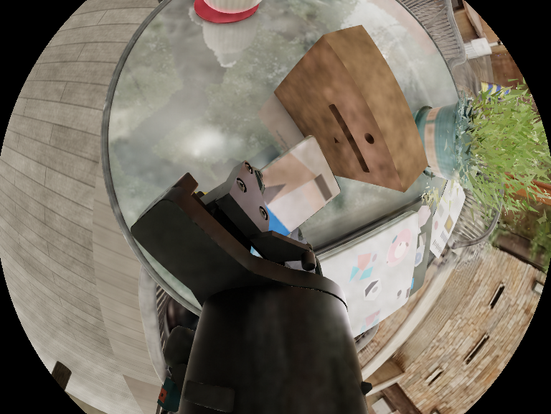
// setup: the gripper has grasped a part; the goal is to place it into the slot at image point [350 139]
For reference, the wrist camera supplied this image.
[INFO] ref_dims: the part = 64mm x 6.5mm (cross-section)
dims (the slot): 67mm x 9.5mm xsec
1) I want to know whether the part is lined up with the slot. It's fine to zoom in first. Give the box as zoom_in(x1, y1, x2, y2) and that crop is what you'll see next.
zoom_in(240, 80, 390, 230)
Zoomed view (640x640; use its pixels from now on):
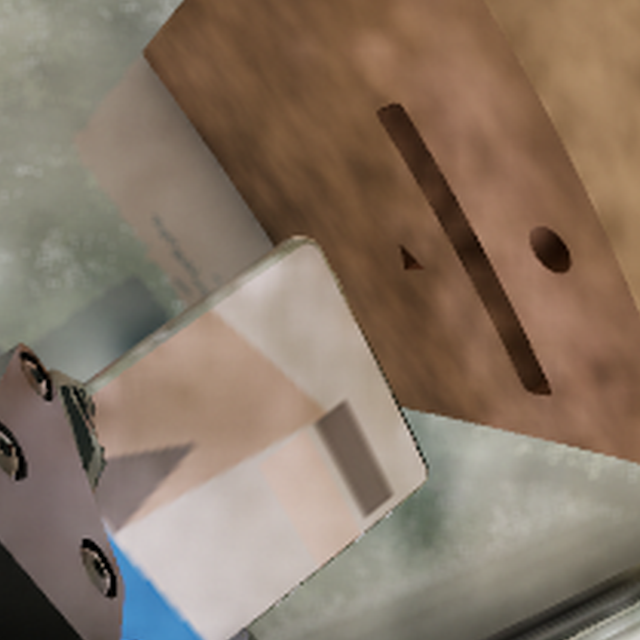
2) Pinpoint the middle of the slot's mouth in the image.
[471, 255]
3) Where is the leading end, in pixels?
[373, 360]
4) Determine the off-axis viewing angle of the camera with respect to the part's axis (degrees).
67.4°
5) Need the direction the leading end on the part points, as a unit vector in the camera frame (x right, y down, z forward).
[0.79, -0.61, 0.05]
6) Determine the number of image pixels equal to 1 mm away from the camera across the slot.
2.6
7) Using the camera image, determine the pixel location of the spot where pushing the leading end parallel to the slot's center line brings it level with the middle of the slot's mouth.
[445, 304]
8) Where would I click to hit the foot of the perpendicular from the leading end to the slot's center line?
[392, 314]
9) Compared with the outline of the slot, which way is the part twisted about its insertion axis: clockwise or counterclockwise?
It's twisted clockwise.
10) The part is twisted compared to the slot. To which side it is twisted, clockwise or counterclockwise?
Clockwise
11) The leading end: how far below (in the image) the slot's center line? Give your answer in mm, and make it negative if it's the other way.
5
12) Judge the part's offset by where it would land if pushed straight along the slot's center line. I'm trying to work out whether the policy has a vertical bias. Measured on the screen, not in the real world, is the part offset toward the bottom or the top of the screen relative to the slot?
Bottom
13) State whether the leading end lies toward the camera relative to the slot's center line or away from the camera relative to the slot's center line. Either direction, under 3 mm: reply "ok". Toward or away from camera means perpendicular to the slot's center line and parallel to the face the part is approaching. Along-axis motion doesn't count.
Away
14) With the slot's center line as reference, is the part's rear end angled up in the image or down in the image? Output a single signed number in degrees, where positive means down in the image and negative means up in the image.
-0.3
